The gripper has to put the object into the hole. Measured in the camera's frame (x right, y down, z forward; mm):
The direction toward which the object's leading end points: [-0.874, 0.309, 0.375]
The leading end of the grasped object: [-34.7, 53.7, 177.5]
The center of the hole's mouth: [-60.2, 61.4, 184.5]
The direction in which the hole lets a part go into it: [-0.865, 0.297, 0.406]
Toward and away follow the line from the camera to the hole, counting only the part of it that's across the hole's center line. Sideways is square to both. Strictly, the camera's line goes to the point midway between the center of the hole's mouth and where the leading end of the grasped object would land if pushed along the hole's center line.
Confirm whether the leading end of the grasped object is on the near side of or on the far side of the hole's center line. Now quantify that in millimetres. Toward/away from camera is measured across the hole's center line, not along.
far side, 4.5 mm
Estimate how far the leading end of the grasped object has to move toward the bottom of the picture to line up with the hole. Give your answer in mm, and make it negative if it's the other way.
0.3
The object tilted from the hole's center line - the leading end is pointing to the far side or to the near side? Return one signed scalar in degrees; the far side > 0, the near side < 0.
-2
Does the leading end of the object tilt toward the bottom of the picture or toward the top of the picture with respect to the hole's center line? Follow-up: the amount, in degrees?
down, 1°
